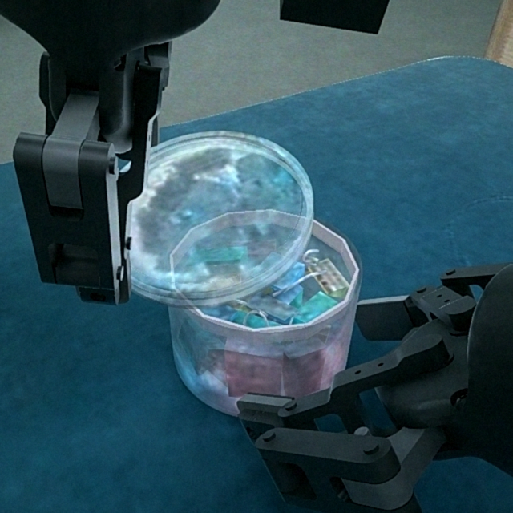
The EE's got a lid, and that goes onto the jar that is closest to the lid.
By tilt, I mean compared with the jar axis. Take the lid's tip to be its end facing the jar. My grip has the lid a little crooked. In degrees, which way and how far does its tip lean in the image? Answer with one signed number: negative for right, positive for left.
-7°

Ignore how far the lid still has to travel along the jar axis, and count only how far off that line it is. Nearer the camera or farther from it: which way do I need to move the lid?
Nearer the camera.

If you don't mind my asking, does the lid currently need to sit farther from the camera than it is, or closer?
closer

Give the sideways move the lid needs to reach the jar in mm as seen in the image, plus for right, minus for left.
+27 mm

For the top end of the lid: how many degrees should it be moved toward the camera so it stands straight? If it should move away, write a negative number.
-13°
